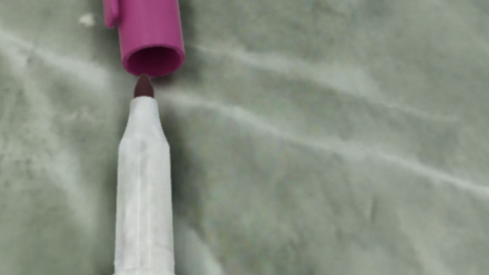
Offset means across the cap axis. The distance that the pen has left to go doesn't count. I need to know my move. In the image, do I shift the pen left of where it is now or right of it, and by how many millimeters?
Right of it, 1.9 mm
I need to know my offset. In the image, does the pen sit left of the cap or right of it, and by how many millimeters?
Left of it, 1.9 mm
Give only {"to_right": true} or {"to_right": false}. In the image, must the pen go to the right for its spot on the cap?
{"to_right": true}
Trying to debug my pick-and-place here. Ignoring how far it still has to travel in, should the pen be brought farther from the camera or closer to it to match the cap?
Farther
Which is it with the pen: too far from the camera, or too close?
Too close to the camera, 3.5 mm.
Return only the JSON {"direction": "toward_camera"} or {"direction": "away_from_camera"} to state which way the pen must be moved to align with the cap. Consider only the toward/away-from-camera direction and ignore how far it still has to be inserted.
{"direction": "away_from_camera"}
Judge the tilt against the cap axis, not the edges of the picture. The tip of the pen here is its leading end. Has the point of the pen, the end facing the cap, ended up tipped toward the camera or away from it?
Away from it
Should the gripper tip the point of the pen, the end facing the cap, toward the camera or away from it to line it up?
Toward the camera
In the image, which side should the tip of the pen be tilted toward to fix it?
Left
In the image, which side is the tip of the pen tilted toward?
Right
